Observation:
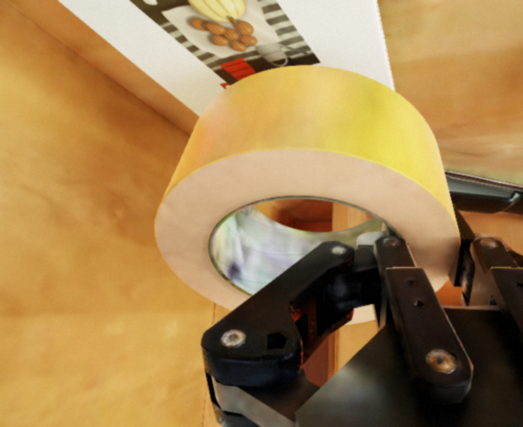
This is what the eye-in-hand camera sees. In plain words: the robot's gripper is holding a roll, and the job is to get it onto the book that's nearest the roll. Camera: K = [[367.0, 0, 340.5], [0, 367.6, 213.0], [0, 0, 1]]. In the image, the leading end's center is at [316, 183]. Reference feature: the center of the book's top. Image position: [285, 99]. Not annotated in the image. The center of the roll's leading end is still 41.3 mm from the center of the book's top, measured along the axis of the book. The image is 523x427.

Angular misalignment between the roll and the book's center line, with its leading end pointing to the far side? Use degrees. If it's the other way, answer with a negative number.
25.9
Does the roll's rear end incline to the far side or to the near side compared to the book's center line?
Near side
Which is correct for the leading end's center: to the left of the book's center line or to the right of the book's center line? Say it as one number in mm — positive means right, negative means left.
16.6
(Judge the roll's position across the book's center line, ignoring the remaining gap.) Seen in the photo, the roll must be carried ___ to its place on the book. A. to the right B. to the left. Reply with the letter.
B
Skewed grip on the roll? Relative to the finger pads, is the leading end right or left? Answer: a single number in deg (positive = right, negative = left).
0.3
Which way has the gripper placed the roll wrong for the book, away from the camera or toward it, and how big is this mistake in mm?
Away from the camera, 4.4 mm.
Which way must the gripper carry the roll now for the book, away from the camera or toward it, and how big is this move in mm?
Toward the camera, 4.4 mm.
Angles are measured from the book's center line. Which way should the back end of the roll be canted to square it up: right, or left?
It should be canted right.
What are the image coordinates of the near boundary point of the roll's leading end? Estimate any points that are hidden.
[332, 67]
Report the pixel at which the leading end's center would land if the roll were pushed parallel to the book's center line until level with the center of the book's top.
[318, 106]
